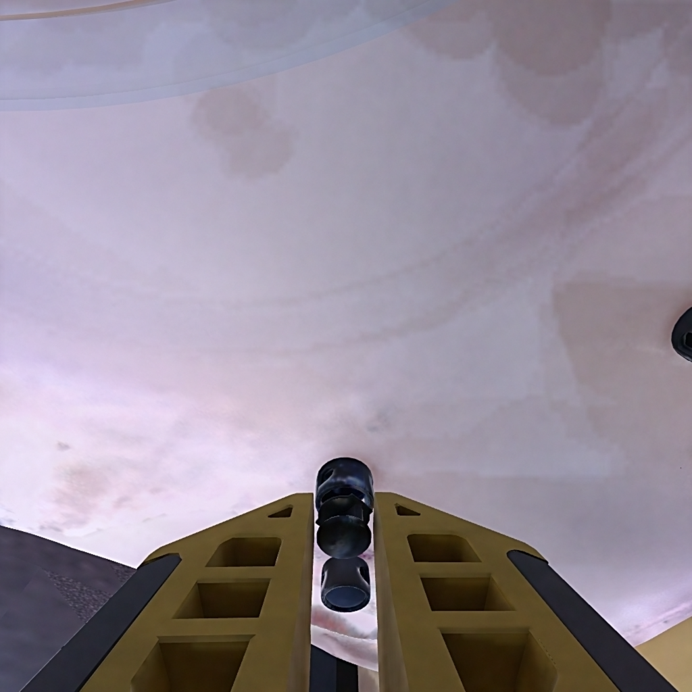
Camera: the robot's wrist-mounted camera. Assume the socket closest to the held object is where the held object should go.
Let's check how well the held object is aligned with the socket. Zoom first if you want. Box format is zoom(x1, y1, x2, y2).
zoom(310, 440, 440, 570)
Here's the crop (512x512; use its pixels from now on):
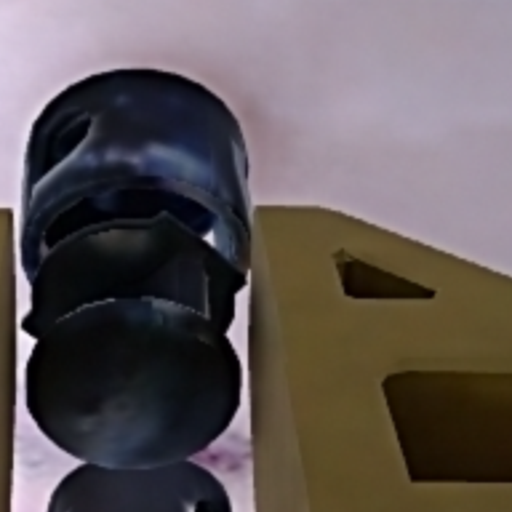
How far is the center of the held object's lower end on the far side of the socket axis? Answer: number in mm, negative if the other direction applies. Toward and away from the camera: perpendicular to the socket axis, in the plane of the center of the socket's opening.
-3.1
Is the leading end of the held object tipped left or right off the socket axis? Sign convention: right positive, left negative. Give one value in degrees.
0
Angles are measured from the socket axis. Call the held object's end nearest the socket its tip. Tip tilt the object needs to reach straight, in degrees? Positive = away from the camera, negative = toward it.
-3°
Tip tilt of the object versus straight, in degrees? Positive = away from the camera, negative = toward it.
+3°
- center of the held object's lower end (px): (132, 293)
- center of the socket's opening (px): (136, 260)
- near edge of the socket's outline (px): (136, 189)
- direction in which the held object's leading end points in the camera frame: [-0.01, -0.39, 0.92]
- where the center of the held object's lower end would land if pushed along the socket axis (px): (132, 228)
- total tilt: 3°
